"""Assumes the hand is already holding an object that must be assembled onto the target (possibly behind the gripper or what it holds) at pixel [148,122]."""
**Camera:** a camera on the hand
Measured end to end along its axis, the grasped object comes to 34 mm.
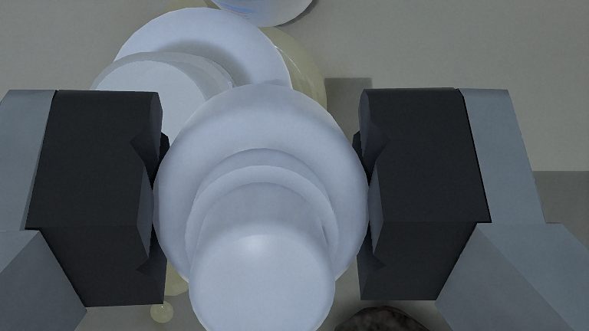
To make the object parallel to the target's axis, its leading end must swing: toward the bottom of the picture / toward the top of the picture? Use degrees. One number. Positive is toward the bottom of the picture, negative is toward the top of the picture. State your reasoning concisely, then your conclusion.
Leading end at [261, 174]
30 mm back along its center line: [262, 270]
If it were straight, that would be at [246, 235]
The difference has a component of 35.3 px toward the bottom of the picture
At about 12.73 px/mm, that's 35.3 / 12.73 = 2.8 mm
Its back end leans asin(2.8 / 30) = 5° that way, so its leading end points toward the top of the picture
Answer: 5
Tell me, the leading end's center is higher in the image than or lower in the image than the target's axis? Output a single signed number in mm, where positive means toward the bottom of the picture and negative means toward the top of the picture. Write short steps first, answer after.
Leading end at [261, 174], target at [148, 122]
Gap along the axis ≈ 3.6 mm
Pushed straight on, it lands at [262, 169]
Its miss has a component of 47.5 px toward the bottom of the picture
Scale that way ≈ 7.97 px/mm
Offset = 47.5 / 7.97 = 6.0 mm
Answer: 6.0
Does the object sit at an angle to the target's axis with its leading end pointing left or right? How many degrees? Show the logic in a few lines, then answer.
Leading end at [261, 174]
30 mm back along its center line: [262, 270]
If it were straight, that would be at [246, 235]
The difference has a component of 14.9 px right
At about 13.12 px/mm, that's 14.9 / 13.12 = 1.1 mm
Its back end leans asin(1.1 / 30) = 2° that way, so its leading end points left
Answer: Left, 2 degrees
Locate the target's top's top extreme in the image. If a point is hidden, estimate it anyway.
[146, 55]
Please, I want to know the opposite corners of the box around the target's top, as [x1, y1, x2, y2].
[83, 56, 213, 186]
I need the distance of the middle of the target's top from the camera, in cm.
8.5 cm
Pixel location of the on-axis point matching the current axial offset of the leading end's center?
[142, 124]
